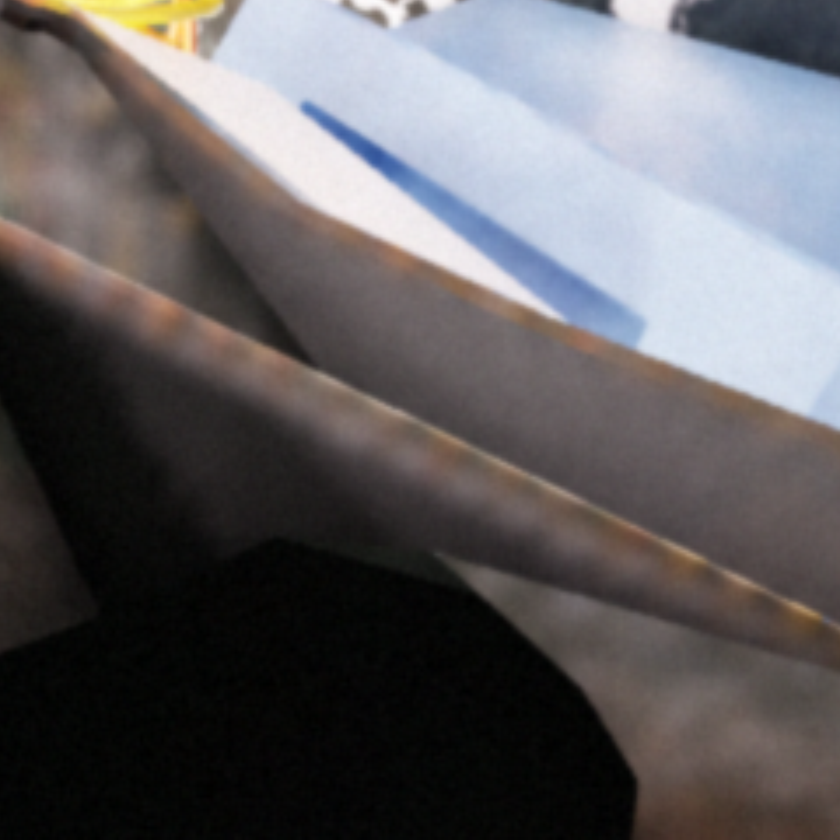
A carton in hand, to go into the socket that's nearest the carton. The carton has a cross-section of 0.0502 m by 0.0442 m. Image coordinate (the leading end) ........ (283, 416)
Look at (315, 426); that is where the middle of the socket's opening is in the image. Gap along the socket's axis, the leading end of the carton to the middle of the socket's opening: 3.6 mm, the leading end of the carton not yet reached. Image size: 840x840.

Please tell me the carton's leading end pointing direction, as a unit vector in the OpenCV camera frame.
[0.81, 0.26, 0.52]

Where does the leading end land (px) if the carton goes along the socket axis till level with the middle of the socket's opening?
(313, 428)

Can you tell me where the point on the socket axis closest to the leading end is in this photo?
(285, 414)

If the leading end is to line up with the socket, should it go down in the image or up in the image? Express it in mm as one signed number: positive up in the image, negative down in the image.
0.2

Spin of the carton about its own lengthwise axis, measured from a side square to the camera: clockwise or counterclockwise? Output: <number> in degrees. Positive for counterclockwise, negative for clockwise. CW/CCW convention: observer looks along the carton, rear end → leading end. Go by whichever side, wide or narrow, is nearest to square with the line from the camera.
-21

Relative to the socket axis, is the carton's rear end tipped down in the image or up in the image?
Down

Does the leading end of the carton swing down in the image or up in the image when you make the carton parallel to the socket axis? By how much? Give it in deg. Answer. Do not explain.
Down, 4°

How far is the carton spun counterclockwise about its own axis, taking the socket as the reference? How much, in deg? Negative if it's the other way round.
-3

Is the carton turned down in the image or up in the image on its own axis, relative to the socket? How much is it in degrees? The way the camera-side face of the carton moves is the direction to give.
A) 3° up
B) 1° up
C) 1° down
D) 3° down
D

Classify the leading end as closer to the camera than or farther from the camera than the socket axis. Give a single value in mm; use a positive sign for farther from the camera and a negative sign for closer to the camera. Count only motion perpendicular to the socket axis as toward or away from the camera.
0.2
